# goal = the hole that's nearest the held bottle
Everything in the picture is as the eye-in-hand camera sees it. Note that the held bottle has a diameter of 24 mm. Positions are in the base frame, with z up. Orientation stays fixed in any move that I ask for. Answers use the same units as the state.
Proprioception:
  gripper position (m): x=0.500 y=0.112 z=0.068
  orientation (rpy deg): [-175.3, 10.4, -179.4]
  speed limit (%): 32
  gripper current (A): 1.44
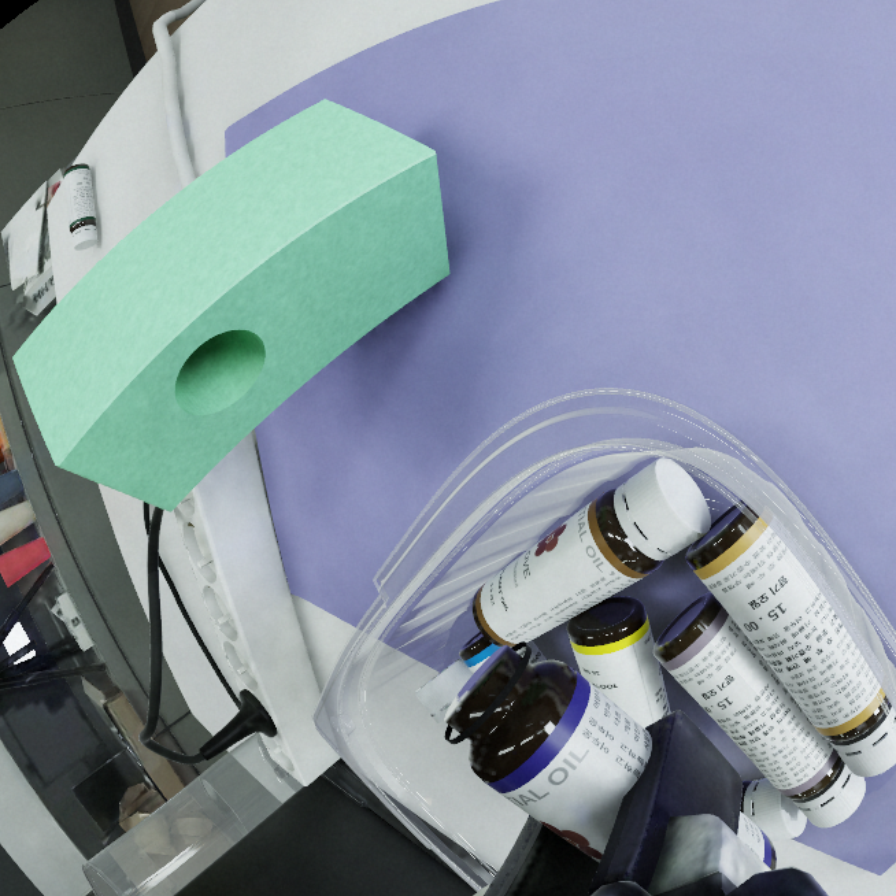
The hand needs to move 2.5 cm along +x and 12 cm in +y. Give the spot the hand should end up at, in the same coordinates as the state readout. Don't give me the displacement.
x=0.525 y=0.232 z=0.068

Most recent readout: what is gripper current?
1.44 A
